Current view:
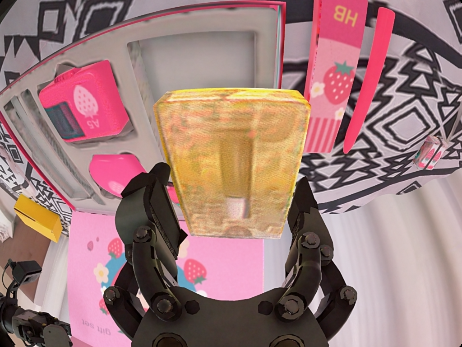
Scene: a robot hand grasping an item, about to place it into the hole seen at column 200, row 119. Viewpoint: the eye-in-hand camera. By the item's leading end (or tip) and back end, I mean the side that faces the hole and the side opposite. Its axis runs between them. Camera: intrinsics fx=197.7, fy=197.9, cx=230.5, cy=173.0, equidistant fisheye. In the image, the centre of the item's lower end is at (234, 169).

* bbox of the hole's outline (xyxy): [125, 26, 259, 177]
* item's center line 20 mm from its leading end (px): (234, 189)
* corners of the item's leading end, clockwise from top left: (165, 91), (299, 88), (277, 218), (194, 218)
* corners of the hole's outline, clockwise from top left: (125, 43), (259, 26), (253, 177), (170, 177)
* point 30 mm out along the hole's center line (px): (193, 146)
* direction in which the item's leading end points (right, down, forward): [0.02, -0.65, 0.76]
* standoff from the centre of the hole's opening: 25 mm
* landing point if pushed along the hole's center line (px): (235, 147)
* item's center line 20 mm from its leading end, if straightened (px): (234, 192)
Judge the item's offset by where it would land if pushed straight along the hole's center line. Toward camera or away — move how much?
23 mm toward the camera.
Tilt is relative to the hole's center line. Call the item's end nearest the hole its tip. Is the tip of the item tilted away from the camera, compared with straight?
Yes
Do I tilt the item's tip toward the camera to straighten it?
Yes.
